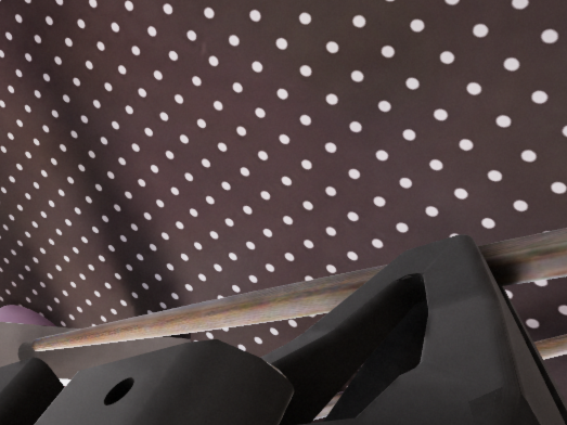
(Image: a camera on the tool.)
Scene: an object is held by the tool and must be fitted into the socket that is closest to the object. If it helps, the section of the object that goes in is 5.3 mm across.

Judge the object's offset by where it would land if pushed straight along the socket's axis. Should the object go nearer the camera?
Yes
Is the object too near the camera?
No
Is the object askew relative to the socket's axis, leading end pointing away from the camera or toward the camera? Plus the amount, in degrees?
Away, 4°
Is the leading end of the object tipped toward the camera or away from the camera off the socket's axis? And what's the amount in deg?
Away, 4°
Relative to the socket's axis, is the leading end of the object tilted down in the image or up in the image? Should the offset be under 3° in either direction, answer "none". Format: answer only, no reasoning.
none
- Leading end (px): (36, 345)
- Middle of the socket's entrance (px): (28, 353)
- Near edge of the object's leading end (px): (31, 346)
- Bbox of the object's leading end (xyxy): [31, 338, 42, 351]
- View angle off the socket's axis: 29°
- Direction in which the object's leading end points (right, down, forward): [-0.58, 0.31, 0.76]
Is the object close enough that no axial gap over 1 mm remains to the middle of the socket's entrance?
No
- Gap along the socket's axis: 3.9 mm
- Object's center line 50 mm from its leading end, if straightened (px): (109, 329)
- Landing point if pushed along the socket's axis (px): (31, 346)
